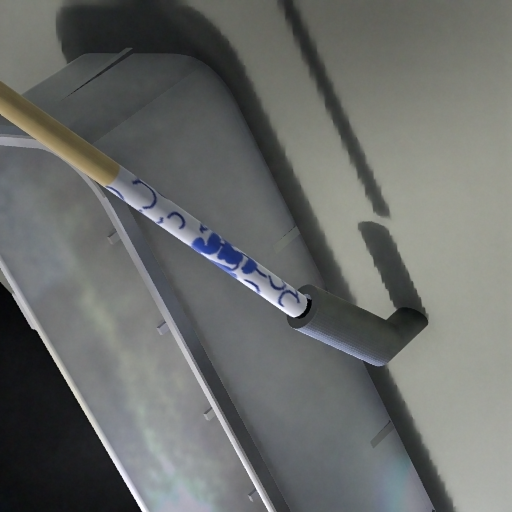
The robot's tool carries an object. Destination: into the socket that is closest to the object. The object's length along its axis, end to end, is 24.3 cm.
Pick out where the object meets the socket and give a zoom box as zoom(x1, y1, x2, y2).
zoom(220, 220, 390, 390)
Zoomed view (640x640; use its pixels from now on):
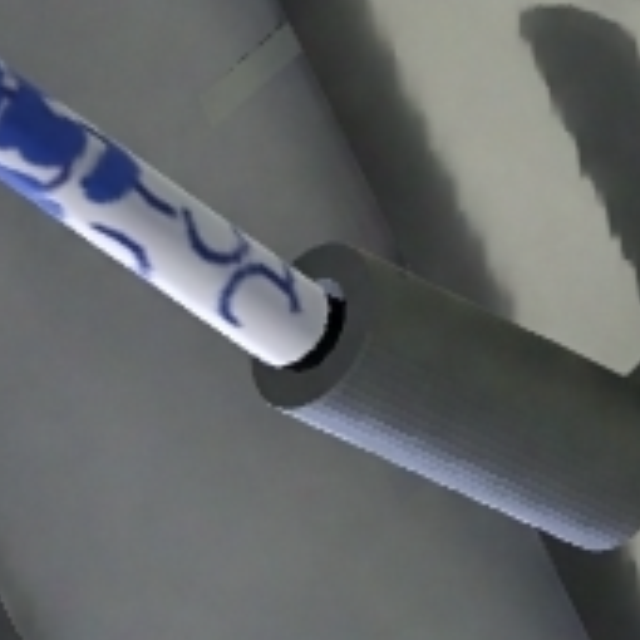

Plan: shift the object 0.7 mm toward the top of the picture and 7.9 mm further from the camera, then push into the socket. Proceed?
Not yet. Swing the object's tail end 8° toward the bottom of the picture, pivoting on its leading end. Then make that move, and push it straight in.
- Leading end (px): [300, 330]
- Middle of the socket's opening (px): [311, 325]
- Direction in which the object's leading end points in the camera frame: [0.68, 0.48, 0.55]
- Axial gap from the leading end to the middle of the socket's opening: 6.8 mm
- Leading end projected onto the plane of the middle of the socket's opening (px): [363, 359]
